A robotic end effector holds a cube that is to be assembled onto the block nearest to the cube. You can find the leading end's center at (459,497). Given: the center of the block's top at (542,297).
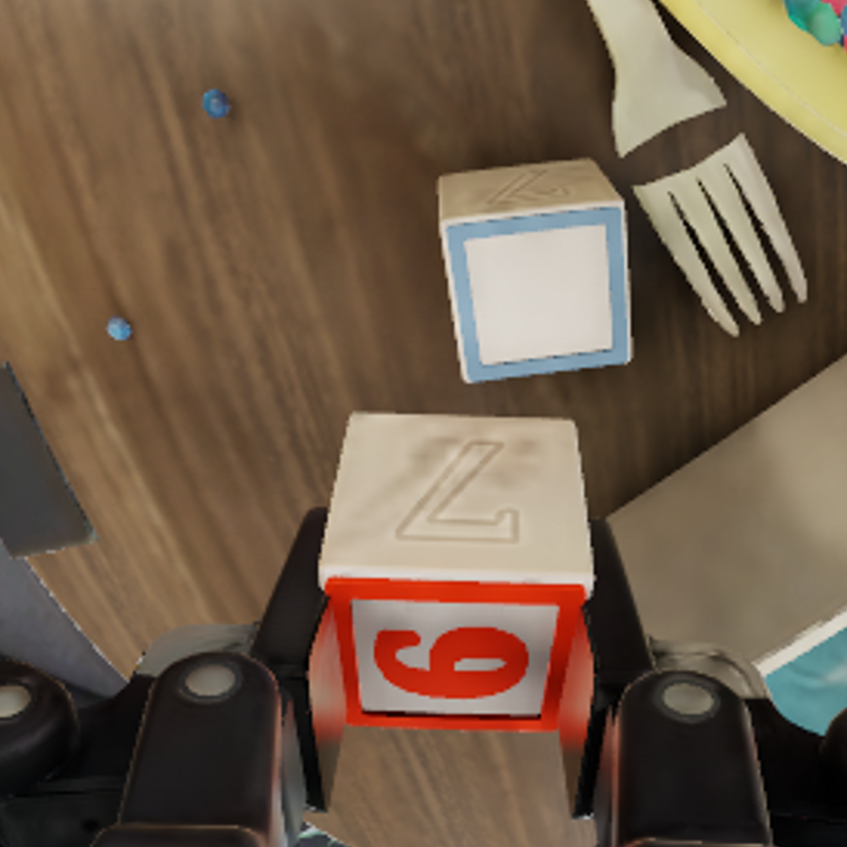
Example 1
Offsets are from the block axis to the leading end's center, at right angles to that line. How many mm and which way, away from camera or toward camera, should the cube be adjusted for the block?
15.4 mm toward the camera.

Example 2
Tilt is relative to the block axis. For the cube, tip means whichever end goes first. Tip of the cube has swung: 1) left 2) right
2

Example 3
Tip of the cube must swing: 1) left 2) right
1

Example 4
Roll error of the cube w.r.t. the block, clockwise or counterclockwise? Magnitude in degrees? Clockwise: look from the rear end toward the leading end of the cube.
9° clockwise

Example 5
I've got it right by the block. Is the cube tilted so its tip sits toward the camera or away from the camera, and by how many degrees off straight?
Tip toward the camera, 5°

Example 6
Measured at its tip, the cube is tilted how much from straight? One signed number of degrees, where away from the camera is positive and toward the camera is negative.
-5°
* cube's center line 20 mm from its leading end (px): (455,602)
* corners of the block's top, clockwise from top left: (444,226), (622,205), (629,363), (467,384)
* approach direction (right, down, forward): [-0.08, -0.54, 0.84]
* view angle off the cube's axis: 42°
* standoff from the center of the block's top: 29.6 mm
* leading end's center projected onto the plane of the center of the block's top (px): (451,396)
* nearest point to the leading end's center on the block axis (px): (570,382)
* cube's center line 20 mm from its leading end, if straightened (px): (466,591)
